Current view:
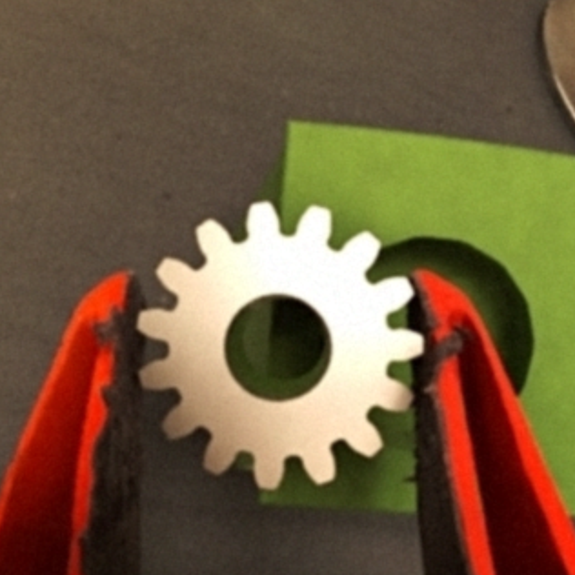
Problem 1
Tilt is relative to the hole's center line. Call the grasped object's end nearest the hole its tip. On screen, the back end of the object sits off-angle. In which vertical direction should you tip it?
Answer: Down

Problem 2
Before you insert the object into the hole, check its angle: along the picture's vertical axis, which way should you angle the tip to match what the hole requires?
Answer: Up

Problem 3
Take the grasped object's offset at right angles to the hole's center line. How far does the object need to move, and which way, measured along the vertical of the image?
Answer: 3.5 mm toward the bottom

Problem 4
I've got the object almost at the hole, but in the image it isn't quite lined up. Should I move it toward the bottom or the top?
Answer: bottom

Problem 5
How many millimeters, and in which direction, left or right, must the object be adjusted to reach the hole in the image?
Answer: 28.3 mm, right

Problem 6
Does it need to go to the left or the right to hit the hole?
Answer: right

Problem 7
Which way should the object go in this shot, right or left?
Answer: It should go right.
